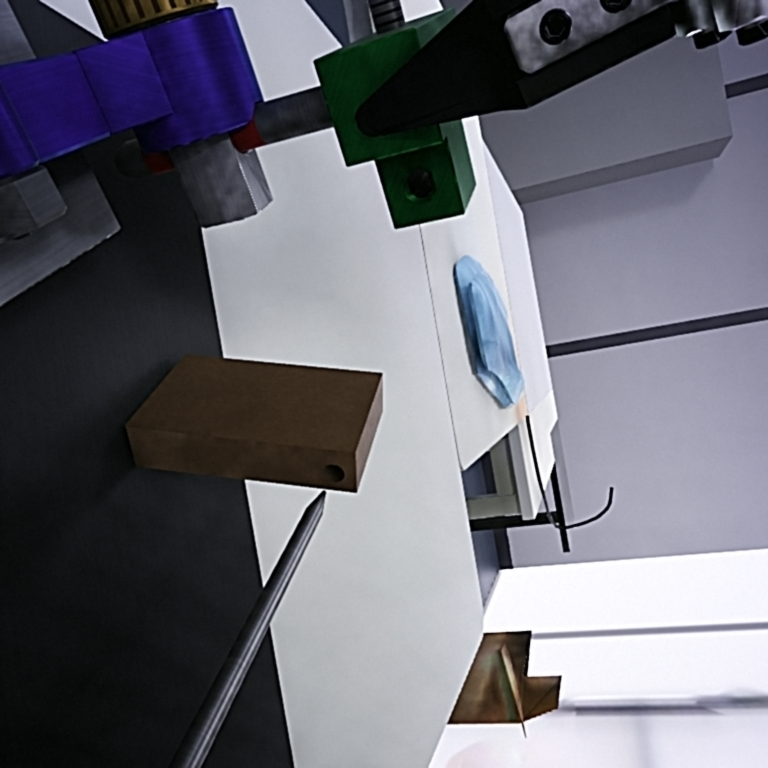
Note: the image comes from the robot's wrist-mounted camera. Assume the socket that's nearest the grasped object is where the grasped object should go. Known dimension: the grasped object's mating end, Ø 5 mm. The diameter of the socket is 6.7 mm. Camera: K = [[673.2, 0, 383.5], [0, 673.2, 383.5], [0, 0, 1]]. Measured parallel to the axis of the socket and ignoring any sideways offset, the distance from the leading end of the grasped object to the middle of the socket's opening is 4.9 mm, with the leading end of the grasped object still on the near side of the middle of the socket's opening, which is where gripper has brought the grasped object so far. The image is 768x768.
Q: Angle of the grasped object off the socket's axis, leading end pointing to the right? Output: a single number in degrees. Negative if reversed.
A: 4
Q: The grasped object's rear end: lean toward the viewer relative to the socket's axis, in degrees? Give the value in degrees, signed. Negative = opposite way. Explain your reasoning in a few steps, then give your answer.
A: Leading end at (324, 491)
50 mm back along its center line: (266, 605)
If it were straight, that would be at (271, 633)
The difference has a component of 21.6 px toward the viewer
At about 2.65 px/mm, that's 21.6 / 2.65 = 8.2 mm
Its rear end leans asin(8.2 / 50) = 9° that way, so its leading end points away from the viewer
=> 9
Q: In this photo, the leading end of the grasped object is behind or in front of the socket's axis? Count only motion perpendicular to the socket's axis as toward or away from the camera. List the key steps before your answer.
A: Leading end at (324, 491), socket at (333, 473)
Gap along the axis ≈ 4.9 mm
Pushed straight in, it lands at (328, 480)
Its miss has a component of 8.5 px away from the viewer
Scale that way ≈ 2.47 px/mm
Offset = 8.5 / 2.47 = 3.4 mm
=> Behind
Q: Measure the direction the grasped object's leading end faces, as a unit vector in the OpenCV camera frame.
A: [0.18, -0.38, 0.91]
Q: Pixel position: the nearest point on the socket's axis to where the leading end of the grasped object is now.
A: (329, 484)
